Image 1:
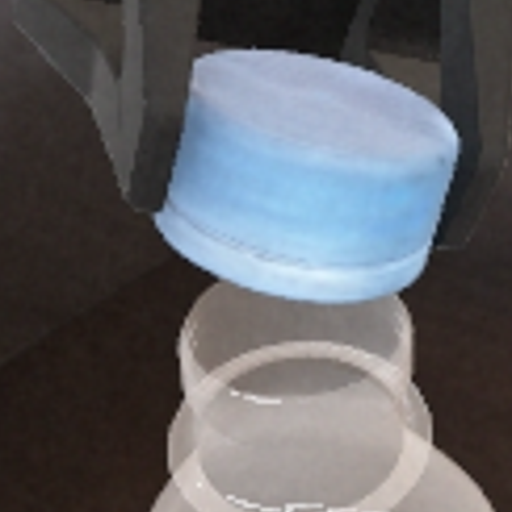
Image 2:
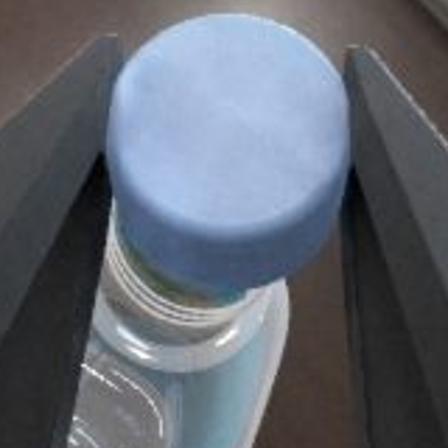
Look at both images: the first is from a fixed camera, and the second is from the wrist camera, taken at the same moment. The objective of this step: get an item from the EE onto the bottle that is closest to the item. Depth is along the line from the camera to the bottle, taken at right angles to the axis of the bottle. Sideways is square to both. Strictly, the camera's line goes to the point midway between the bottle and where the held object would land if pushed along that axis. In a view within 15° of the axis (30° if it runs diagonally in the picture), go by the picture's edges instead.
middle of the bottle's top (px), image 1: (296, 324)
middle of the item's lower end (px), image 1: (290, 226)
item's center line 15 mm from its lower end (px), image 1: (322, 103)
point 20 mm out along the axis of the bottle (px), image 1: (290, 175)
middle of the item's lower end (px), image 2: (228, 171)
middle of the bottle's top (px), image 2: (202, 210)
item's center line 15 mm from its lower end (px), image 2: (229, 115)
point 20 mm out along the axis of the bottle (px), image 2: (242, 142)
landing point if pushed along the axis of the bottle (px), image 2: (202, 214)
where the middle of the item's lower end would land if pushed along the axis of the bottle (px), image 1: (295, 321)
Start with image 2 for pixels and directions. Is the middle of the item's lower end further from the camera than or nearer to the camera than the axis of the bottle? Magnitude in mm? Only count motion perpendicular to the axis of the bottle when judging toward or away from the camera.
nearer, 0.5 mm
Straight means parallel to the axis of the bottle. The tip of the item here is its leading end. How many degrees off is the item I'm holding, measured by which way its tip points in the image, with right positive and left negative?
13°
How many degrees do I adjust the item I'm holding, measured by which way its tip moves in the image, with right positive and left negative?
-13°
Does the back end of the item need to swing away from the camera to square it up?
Yes
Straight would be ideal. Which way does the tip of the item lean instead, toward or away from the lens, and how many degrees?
Away from the lens, 9°
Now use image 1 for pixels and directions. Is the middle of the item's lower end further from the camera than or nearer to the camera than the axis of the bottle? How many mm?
further, 0.6 mm
